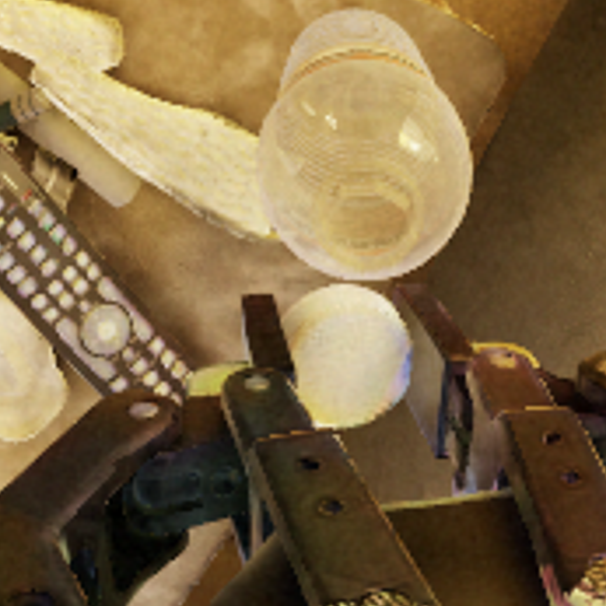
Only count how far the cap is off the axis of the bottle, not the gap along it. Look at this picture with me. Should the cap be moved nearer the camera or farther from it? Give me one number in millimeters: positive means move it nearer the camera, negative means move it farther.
+11 mm
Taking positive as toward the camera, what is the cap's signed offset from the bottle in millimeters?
-11 mm
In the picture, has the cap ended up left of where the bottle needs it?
Yes
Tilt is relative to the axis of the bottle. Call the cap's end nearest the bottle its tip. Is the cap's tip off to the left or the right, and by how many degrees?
The left, 12°
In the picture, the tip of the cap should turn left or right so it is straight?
right
